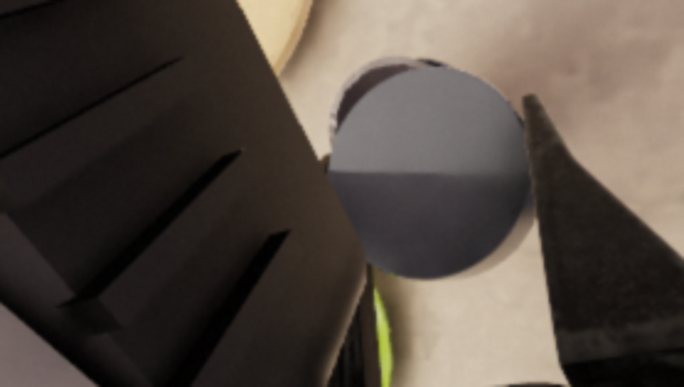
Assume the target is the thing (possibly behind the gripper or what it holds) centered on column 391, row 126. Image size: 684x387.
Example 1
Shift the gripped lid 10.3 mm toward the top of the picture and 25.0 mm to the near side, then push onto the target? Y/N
No. That move goes the wrong way. Tilt the gripped lid's back end 5° toward the bottom of the picture and 4° to the near side, pivoting on its leading end. Move the gripped lid 10.3 mm toward the top of the picture and 25.0 mm to the far side. Then slide it straight on.
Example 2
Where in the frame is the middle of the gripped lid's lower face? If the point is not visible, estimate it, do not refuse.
(446, 183)
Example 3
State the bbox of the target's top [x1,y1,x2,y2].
[327, 55, 459, 196]
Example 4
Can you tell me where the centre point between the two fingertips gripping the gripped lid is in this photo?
(433, 143)
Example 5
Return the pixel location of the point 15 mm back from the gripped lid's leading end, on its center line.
(426, 173)
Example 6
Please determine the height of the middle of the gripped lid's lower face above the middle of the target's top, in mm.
14.7 mm
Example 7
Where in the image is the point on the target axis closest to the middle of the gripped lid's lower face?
(371, 118)
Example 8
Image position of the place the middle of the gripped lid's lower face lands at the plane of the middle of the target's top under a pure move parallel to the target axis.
(460, 185)
